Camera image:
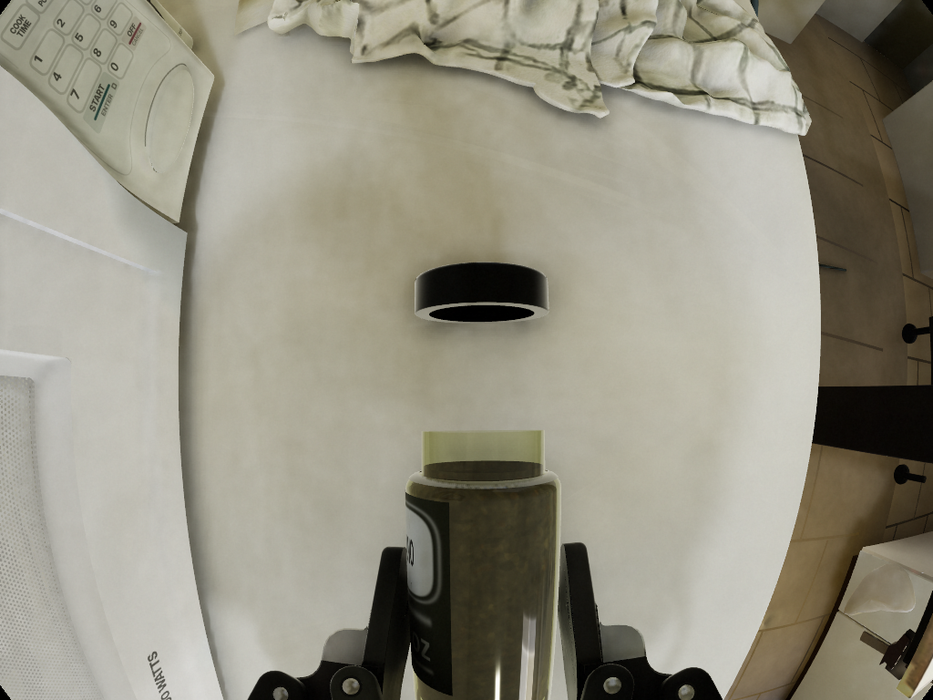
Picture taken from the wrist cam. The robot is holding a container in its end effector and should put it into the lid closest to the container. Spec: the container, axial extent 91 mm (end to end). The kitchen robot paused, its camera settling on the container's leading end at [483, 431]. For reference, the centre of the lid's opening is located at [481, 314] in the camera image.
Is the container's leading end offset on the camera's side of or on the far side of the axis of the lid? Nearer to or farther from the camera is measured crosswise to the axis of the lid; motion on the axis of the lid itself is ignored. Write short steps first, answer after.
Leading end at [483, 431], lid at [481, 314]
Gap along the axis ≈ 36.0 mm
Pushed straight in, it lands at [481, 304]
Its miss has a component of 10.3 px towards the camera
Scale that way ≈ 0.55 px/mm
Offset = 10.3 / 0.55 = 18.7 mm
So: Camera's side

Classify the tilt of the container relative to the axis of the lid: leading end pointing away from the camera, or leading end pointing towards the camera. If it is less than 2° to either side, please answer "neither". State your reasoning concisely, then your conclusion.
Leading end at [483, 431]
50 mm back along its center line: [483, 596]
If it were straight, that would be at [483, 587]
The difference has a component of 9.6 px towards the camera
At about 1.62 px/mm, that's 9.6 / 1.62 = 5.9 mm
Its tail end leans asin(5.9 / 50) = 7° that way, so its leading end points away from the camera
So: Away

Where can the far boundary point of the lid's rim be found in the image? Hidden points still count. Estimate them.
[481, 321]

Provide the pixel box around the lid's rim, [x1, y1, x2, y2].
[429, 305, 534, 321]

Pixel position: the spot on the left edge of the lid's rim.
[429, 315]

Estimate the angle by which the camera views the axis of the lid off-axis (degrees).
81°

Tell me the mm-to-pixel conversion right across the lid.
3.0

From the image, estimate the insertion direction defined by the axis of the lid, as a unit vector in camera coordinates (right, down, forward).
[-0.01, -1.00, 0.07]

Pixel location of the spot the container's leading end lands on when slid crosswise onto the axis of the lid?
[482, 423]

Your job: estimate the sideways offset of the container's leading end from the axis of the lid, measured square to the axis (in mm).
18.9 mm
